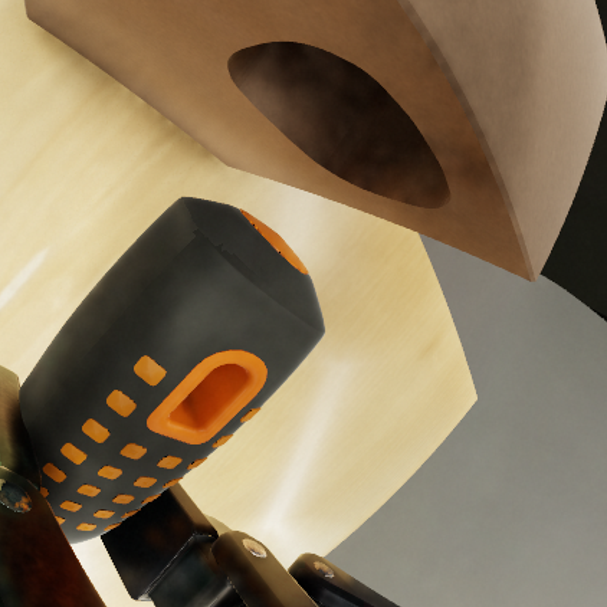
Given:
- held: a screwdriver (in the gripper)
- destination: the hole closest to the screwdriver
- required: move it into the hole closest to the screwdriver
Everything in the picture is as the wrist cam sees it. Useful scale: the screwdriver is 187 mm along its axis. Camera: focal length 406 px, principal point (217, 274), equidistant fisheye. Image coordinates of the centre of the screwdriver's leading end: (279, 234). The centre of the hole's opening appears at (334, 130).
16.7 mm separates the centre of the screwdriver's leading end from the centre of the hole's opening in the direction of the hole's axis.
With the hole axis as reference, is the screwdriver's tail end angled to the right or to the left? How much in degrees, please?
Left, 7°

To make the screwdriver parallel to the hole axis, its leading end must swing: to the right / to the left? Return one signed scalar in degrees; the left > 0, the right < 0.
+7

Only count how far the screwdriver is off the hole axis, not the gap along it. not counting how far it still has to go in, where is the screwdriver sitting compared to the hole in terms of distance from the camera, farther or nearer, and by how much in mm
farther, 3.6 mm

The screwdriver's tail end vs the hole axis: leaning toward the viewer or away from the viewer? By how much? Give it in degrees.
Away, 8°

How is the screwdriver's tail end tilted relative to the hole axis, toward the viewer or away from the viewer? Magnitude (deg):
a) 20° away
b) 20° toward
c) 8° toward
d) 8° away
d

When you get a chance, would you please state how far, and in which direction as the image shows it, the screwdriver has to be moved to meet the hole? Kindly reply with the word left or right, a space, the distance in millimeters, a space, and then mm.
left 2.1 mm

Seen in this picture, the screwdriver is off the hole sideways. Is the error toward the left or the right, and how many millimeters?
Toward the right, 2.1 mm

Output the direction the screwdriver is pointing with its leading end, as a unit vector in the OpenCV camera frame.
[0.66, -0.72, -0.22]

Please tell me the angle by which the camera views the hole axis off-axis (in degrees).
68°

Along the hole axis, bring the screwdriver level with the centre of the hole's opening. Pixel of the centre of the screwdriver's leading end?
(341, 145)

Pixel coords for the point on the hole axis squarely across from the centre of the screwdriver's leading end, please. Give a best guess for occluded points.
(268, 224)
